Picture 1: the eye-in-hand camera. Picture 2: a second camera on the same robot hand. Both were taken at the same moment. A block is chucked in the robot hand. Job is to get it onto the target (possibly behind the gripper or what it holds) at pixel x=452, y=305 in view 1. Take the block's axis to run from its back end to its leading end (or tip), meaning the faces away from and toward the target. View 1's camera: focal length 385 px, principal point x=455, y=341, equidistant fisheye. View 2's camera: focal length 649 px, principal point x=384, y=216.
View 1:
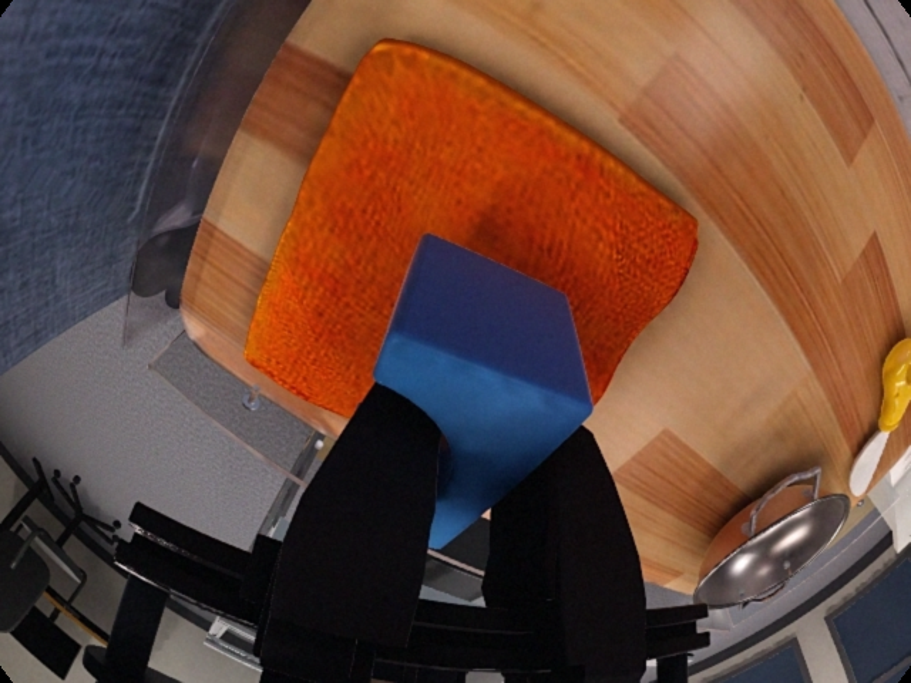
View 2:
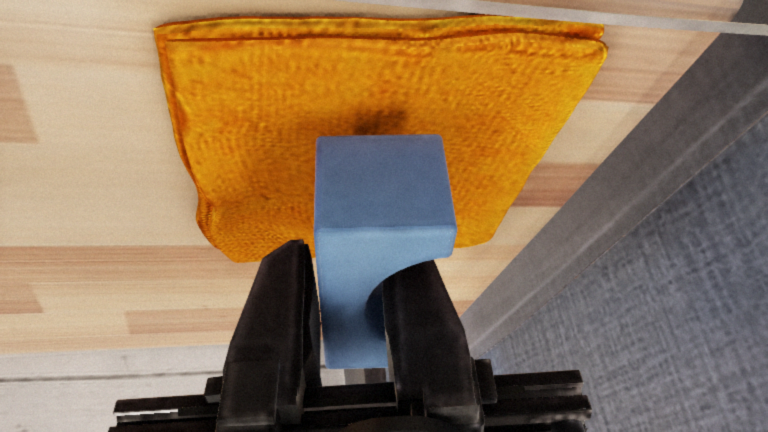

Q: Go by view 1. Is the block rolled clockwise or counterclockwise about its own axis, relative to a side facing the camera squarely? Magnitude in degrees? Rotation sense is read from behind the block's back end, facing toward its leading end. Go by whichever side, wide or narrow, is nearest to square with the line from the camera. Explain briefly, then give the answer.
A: Across its leading end, its midline runs from x=376, y=344 to x=500, y=389
Square to the camera, that would run from x=374, y=357 to x=506, y=378
So it's rolled about 15° clockwise
Answer: Clockwise, 15 degrees
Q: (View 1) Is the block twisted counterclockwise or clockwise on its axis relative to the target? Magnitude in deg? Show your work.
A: Across its leading end, its midline runs from x=376, y=344 to x=500, y=389
Matched to the target, that would run from x=378, y=341 to x=497, y=392
So it's rolled about 4° counterclockwise
Answer: Counterclockwise, 4 degrees
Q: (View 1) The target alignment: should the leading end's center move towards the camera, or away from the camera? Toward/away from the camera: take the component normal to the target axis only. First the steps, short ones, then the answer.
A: View 1: leading end at x=440, y=368, target at x=452, y=305
View 2: leading end at x=376, y=215, target at x=375, y=177
Let g be the gap along the axis, d the offset away from view 1's camera, and s the offset to the right in view 1
s ≈ 0.6 mm
In view 1 it looks 14.3 mm out along the axis: 0.37 g + 0.93 d - 0.01 s = 14.3
In view 2 it looks 9.9 mm out along the axis: 0.85 g - 0.53 d + 0.04 s = 9.9
Solving: g = 17.0 mm, d = 8.6 mm
Answer: Towards
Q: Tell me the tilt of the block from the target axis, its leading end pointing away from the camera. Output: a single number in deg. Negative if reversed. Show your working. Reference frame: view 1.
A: If it were straight, the block would be seen about 31° from end-on
It's seen about 43° from end-on
Its back end leans 43 - 31 = 12° away from the camera, so its leading end points towards the camera
Answer: -12
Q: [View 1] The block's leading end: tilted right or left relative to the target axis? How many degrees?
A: Left, 3 degrees
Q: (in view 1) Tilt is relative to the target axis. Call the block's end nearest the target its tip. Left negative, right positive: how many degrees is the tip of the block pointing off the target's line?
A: -3°
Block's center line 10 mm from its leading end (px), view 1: x=435, y=401
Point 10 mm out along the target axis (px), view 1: x=448, y=321
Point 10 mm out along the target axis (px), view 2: x=380, y=207
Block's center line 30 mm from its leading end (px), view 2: x=382, y=311
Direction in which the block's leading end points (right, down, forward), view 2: [-0.05, -0.76, 0.65]
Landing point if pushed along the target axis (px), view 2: x=369, y=162
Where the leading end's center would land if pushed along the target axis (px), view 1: x=447, y=335
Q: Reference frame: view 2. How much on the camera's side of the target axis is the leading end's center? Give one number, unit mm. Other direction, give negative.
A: 8.5
